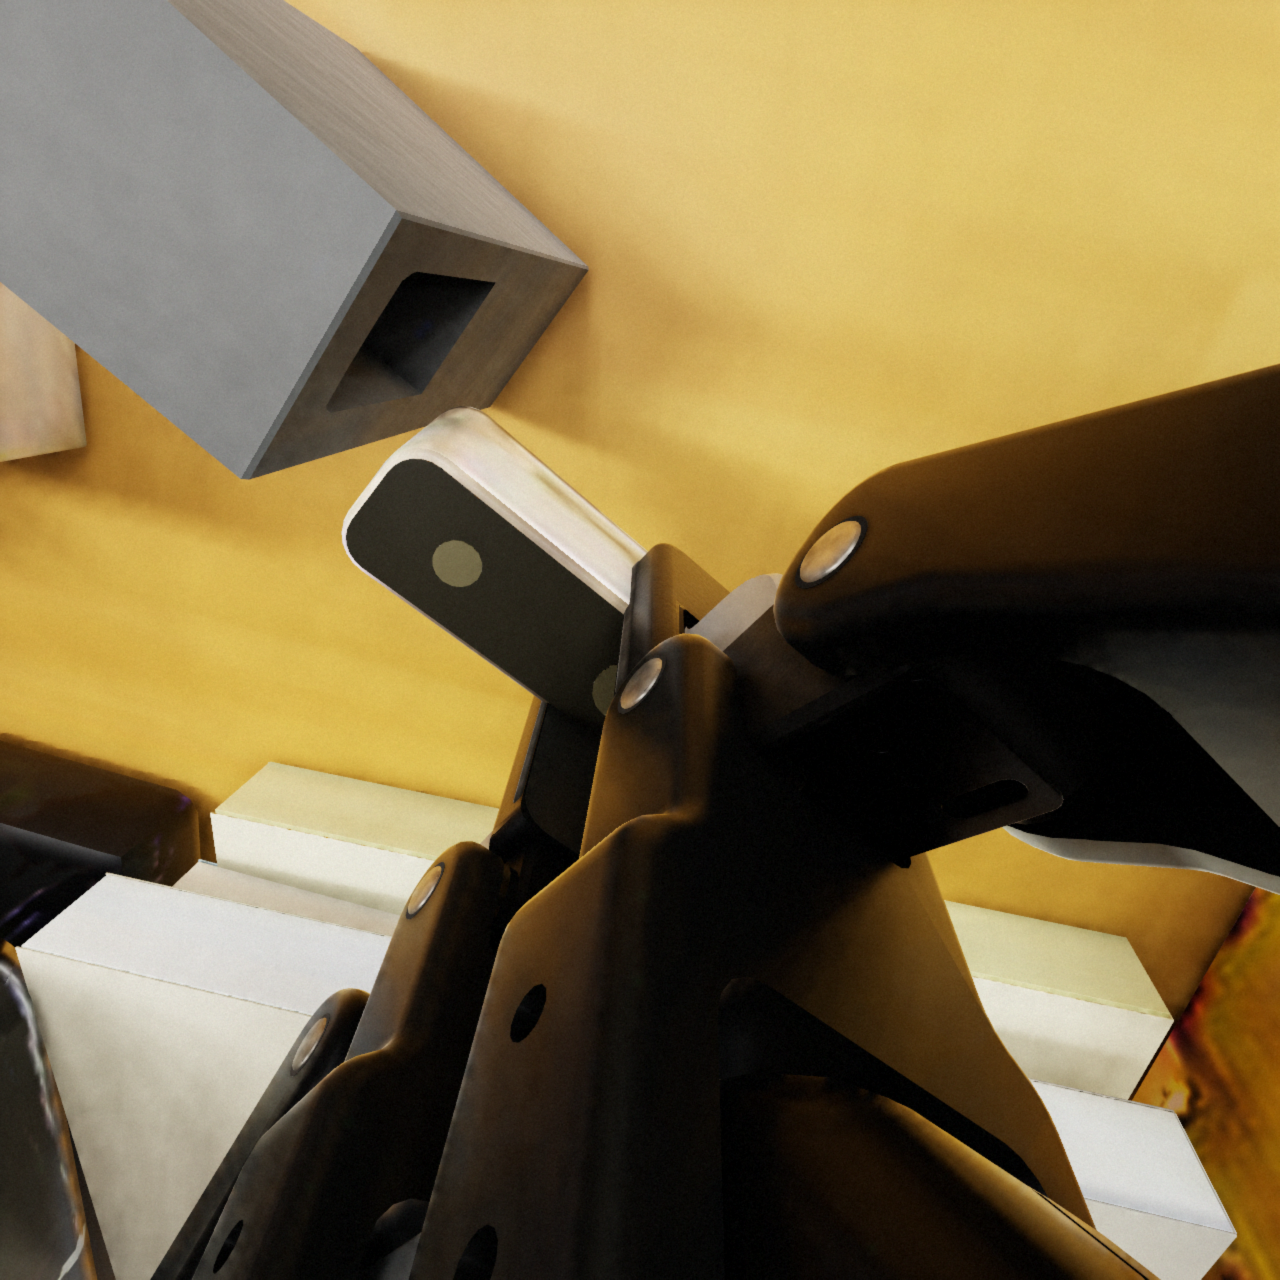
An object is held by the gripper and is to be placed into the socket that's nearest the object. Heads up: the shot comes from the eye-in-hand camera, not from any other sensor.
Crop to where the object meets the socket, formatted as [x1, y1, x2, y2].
[20, 50, 780, 810]
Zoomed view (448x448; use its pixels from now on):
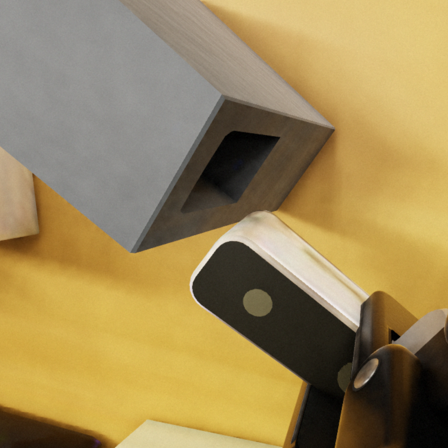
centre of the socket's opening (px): (233, 172)
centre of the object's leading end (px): (221, 242)
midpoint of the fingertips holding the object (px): (372, 353)
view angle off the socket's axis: 72°
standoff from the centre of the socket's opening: 7.5 mm
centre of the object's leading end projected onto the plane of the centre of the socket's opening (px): (191, 217)
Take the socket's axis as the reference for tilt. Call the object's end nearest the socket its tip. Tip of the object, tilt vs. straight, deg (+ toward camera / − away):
10°
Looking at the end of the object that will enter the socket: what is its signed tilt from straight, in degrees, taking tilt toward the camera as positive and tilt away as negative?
10°
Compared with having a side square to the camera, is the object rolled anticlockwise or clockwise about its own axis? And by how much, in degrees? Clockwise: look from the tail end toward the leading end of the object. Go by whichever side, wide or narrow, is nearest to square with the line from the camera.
22° anticlockwise
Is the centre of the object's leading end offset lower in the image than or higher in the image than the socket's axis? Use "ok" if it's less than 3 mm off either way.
lower
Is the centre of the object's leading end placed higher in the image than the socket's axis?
no
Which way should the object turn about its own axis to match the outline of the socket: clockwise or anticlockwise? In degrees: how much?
3° anticlockwise
